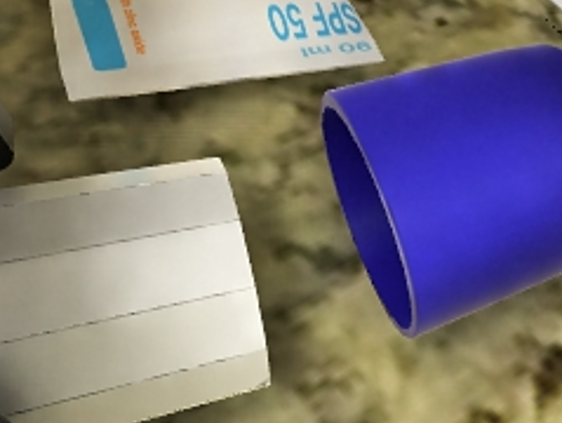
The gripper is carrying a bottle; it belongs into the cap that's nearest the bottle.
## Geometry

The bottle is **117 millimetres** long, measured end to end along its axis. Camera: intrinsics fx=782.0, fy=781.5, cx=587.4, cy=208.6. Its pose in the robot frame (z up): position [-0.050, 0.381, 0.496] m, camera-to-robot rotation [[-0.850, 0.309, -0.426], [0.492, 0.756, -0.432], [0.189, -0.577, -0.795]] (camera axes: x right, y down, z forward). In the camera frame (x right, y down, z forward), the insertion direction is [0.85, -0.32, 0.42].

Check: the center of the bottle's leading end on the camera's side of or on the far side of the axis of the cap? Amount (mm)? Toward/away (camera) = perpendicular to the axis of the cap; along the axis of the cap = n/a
Far side, 3 mm
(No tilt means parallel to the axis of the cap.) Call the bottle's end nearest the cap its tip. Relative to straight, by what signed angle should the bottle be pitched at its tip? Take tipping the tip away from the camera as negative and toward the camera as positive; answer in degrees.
+3°
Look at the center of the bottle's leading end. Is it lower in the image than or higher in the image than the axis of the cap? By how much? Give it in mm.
Lower, 2 mm
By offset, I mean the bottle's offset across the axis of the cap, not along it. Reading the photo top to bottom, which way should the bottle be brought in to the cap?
Toward the top
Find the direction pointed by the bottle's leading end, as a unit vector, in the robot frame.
[-0.99, 0.08, -0.09]
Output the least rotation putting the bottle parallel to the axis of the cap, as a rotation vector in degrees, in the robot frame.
[0, 6, 5]
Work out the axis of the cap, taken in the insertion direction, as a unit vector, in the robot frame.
[-1.00, 0.00, 0.01]
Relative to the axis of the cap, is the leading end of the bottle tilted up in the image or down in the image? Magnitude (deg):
Down, 7°
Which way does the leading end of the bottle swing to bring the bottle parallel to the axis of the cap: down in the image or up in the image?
Up
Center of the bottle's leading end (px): (243, 273)
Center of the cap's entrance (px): (366, 219)
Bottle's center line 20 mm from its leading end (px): (75, 309)
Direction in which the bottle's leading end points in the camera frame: [0.87, -0.20, 0.46]
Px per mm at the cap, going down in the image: 6.9
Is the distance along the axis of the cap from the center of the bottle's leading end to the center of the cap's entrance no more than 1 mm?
No
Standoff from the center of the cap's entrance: 18 mm
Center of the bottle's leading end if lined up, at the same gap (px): (240, 261)
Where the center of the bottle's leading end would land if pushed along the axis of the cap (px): (366, 231)
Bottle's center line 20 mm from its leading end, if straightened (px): (82, 327)
